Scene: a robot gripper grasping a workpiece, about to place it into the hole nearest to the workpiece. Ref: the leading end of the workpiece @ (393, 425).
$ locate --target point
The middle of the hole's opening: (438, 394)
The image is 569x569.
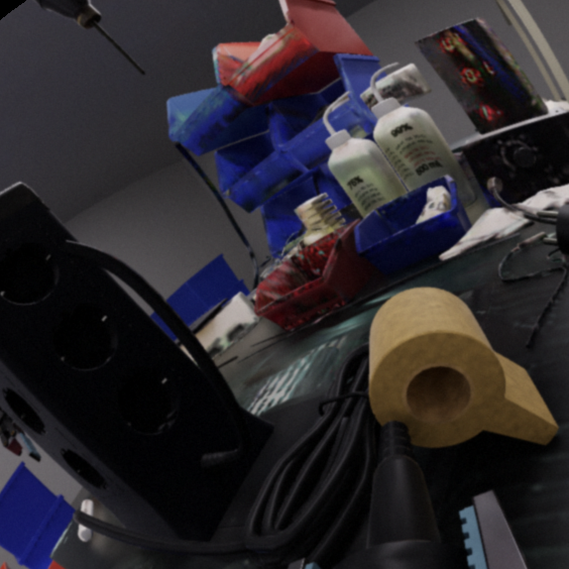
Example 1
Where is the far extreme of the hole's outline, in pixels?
(441, 421)
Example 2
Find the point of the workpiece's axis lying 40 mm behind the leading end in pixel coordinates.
(403, 538)
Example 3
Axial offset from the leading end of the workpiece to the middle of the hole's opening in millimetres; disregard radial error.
2.7 mm
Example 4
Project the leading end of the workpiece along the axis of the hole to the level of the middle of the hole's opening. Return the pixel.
(393, 420)
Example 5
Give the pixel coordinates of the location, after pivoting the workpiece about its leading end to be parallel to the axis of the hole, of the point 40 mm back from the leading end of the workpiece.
(400, 531)
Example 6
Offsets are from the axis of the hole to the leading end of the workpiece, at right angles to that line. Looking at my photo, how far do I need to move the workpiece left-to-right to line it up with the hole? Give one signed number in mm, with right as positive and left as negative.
+14.3 mm
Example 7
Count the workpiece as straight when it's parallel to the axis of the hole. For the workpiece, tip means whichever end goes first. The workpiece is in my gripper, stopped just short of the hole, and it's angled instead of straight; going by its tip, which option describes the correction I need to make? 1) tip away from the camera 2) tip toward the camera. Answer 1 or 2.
1
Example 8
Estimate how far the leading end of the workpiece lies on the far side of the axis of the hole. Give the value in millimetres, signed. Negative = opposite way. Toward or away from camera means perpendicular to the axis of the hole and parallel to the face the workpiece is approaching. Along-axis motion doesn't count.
+6.7
